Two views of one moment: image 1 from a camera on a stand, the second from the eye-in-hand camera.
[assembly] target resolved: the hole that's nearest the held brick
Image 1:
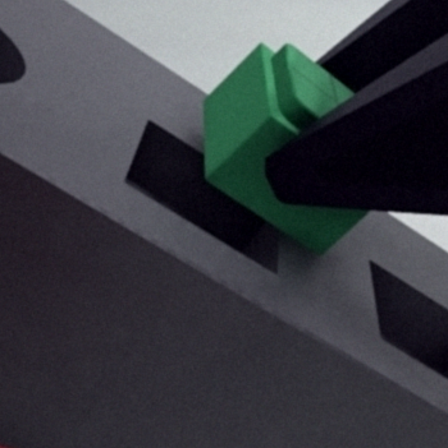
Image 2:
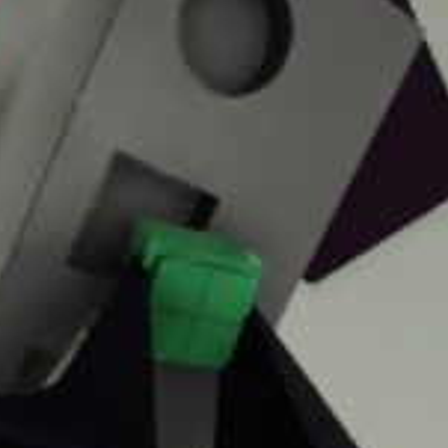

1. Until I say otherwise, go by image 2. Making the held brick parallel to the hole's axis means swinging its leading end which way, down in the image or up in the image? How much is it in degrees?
down, 4°

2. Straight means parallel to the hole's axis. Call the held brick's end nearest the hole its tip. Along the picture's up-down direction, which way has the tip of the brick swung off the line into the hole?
Upward

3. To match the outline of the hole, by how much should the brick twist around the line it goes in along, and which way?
Clockwise, 11°.

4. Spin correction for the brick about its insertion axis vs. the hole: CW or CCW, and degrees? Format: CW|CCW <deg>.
CW 11

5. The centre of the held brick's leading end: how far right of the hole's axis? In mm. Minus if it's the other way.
8

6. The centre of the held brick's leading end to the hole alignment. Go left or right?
left

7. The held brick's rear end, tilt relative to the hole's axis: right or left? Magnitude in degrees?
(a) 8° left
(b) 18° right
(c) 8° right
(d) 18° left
a

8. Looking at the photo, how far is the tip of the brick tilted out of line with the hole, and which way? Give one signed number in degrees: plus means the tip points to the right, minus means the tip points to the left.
8°

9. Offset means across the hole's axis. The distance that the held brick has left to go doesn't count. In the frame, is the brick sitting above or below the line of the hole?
Below

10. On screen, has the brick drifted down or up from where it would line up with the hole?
Down
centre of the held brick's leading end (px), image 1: (260, 176)
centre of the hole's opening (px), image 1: (209, 193)
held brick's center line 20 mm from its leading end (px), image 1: (324, 115)
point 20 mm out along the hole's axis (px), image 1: (266, 117)
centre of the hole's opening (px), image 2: (144, 230)
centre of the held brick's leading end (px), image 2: (176, 281)
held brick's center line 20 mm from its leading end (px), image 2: (191, 310)
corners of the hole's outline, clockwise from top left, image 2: (115, 148), (220, 199), (170, 304), (63, 264)
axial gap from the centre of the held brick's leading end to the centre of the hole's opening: 4 mm
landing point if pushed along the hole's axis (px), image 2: (171, 277)
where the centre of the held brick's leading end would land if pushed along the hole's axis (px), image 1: (250, 190)

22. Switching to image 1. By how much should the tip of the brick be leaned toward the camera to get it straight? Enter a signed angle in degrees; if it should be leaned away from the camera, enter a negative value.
3°

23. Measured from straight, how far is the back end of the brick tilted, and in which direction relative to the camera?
3°, toward the camera
